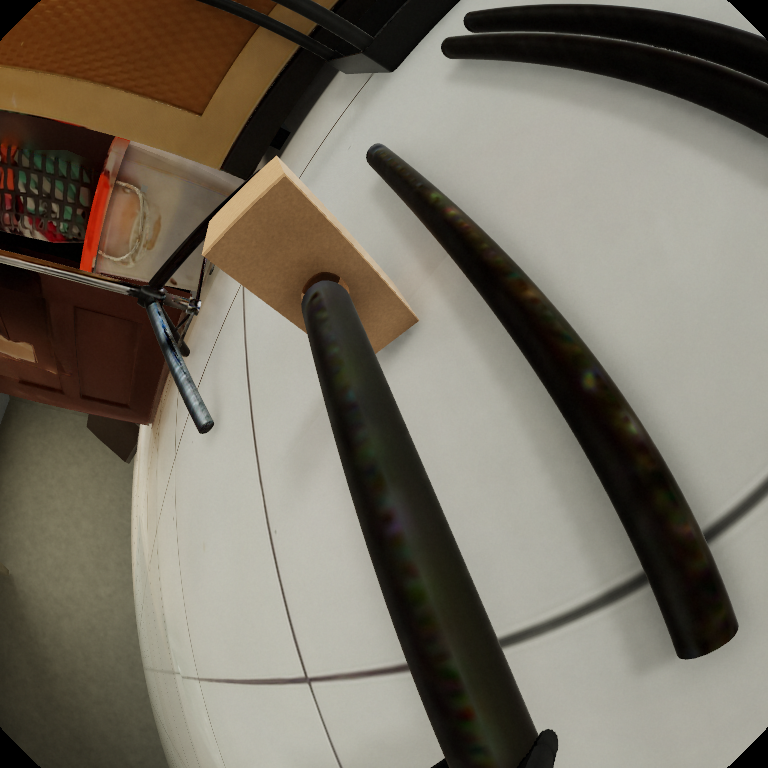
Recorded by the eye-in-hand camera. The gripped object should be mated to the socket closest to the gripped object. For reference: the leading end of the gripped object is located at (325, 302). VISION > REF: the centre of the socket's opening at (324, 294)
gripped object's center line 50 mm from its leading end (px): (362, 412)
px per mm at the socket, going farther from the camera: 2.2
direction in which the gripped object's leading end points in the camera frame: [-0.30, -0.72, 0.63]
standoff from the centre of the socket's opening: 9 mm
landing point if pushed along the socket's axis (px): (320, 289)

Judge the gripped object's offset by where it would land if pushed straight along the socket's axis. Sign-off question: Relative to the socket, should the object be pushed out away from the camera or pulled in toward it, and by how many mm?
Out away from the camera, 3 mm

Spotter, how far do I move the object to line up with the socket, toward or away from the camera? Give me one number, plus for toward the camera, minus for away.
-3 mm
